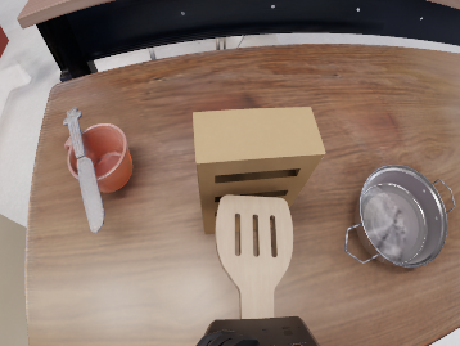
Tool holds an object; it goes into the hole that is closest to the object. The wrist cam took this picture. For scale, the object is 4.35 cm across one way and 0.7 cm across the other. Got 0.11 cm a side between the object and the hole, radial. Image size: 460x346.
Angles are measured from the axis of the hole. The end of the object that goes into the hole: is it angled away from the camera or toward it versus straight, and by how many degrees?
Away from the camera, 3°
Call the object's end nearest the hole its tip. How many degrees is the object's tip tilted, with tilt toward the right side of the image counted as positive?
7°
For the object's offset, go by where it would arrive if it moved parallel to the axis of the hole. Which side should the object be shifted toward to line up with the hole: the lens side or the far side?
the far side
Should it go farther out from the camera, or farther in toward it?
Farther out from the camera, 6.9 mm.
